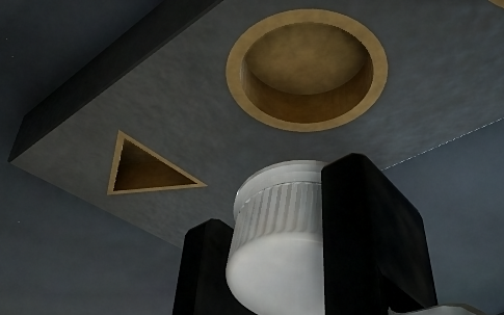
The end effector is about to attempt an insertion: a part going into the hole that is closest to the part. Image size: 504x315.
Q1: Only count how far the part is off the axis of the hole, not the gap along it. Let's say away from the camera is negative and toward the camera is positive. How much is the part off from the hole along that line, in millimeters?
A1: +2 mm

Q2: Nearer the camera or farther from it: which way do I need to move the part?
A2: Farther from it.

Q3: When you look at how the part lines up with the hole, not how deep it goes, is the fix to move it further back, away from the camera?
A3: Yes

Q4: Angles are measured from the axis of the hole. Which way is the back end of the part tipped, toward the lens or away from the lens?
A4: Toward the lens

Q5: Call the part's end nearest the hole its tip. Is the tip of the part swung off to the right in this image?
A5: Yes.
